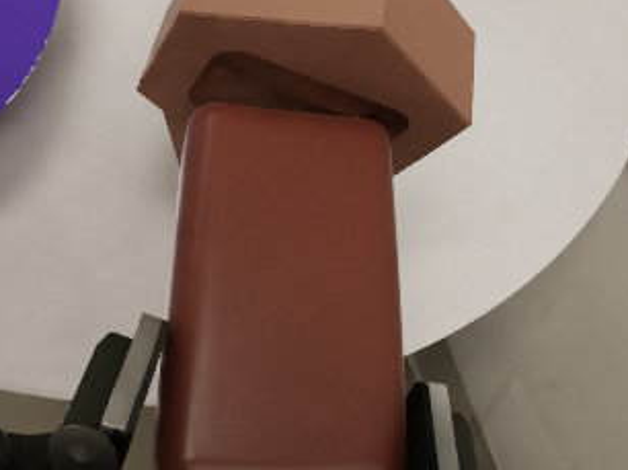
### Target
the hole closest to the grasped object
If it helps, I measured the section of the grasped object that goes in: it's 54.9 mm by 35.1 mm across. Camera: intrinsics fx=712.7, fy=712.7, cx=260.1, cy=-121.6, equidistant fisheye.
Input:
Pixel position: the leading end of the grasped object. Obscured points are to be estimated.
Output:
(283, 131)

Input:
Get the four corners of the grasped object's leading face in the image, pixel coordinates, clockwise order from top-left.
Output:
(204, 96), (380, 115), (352, 159), (194, 143)

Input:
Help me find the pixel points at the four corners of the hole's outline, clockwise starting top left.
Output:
(222, 41), (421, 119), (354, 167), (180, 102)

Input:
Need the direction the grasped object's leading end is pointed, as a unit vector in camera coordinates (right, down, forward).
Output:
[0.04, -0.66, 0.75]

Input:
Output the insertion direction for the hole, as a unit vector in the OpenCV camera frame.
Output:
[0.22, -0.65, 0.73]

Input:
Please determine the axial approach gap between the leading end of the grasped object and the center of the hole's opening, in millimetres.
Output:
7.6 mm

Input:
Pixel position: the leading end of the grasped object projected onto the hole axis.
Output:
(290, 135)

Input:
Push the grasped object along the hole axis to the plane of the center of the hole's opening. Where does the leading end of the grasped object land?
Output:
(289, 108)

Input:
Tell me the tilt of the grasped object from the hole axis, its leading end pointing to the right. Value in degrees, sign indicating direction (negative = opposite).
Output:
-10

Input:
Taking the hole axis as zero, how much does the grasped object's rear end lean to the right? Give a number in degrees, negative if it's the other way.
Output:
10

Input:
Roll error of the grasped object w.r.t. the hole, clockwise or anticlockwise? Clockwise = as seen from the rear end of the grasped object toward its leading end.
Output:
anticlockwise

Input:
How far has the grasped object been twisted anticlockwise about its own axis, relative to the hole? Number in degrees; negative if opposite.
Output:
12

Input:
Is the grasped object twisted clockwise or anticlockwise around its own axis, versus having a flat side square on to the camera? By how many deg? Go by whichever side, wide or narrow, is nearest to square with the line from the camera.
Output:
clockwise, 11 degrees

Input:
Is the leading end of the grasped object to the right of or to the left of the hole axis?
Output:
left

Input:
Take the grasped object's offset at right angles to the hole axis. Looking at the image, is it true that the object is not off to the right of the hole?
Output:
Yes
